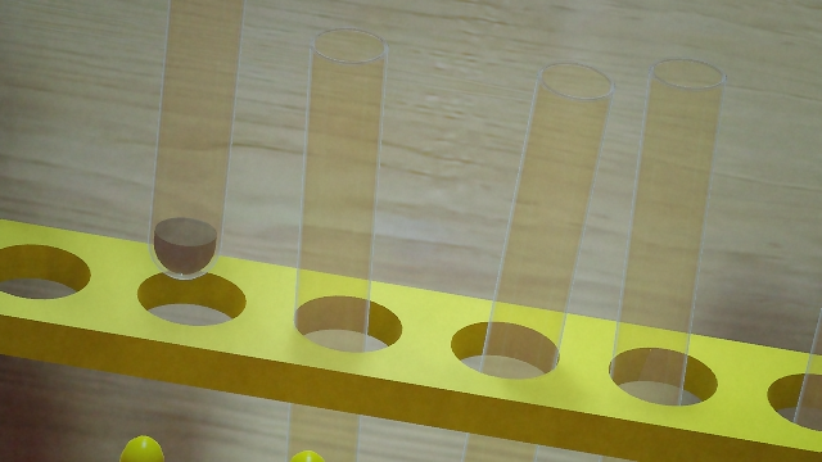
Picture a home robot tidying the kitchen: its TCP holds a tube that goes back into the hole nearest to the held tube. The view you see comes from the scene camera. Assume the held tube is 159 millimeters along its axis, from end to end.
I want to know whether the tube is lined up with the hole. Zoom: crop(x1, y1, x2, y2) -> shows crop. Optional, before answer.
crop(20, 0, 380, 360)
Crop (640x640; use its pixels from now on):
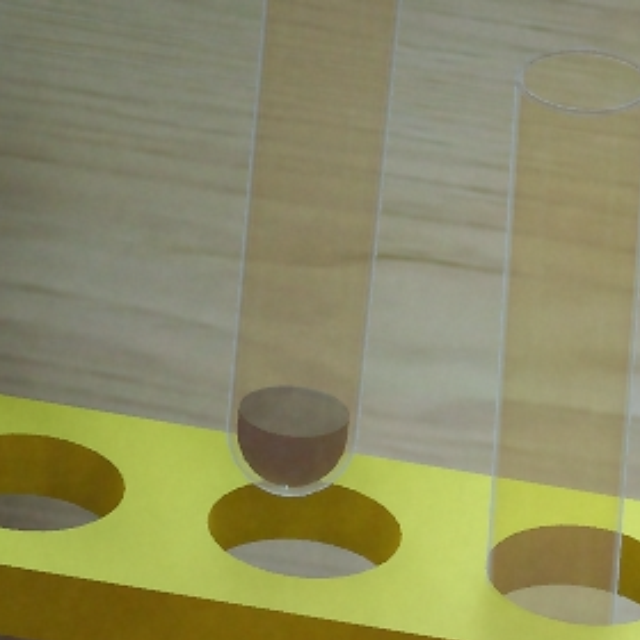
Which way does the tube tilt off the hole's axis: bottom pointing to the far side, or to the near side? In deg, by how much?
2° to the near side
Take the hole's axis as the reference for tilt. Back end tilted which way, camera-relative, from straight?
Away from the camera.
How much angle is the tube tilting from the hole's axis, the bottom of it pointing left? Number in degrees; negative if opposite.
0
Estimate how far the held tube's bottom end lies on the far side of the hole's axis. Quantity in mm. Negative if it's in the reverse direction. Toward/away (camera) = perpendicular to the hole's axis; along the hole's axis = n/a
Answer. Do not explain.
2.1
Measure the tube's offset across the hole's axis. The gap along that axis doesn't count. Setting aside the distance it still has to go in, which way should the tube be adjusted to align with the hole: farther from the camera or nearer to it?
Nearer
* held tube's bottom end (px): (287, 488)
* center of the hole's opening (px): (304, 528)
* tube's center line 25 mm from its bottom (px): (305, 293)
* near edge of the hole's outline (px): (299, 578)
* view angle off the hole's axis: 60°
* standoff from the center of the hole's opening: 3.8 mm
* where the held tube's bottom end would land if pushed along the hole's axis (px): (284, 516)
